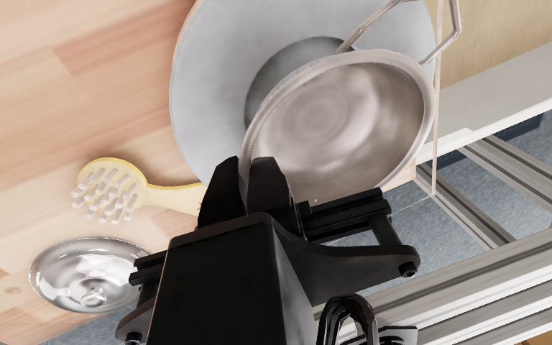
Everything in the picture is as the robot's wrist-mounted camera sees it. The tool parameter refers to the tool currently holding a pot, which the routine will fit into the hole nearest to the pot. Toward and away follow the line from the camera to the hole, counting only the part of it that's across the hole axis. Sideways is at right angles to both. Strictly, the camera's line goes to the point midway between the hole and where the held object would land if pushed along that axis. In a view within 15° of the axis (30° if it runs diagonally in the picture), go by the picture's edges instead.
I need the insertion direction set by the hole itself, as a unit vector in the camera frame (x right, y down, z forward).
[-0.25, -0.56, 0.79]
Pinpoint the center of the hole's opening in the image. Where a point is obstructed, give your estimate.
x=313, y=112
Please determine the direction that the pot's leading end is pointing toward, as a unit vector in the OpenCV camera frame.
[-0.27, -0.68, 0.68]
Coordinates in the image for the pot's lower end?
x=316, y=118
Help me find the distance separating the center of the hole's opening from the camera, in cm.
16.3 cm
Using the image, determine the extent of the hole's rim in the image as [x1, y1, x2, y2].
[243, 36, 377, 171]
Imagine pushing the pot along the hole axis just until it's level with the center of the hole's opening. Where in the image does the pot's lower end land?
x=312, y=113
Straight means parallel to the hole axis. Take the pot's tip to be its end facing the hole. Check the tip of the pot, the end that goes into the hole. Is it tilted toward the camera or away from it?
Toward the camera
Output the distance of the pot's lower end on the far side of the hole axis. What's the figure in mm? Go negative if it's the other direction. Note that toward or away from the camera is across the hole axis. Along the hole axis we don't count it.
+0.3
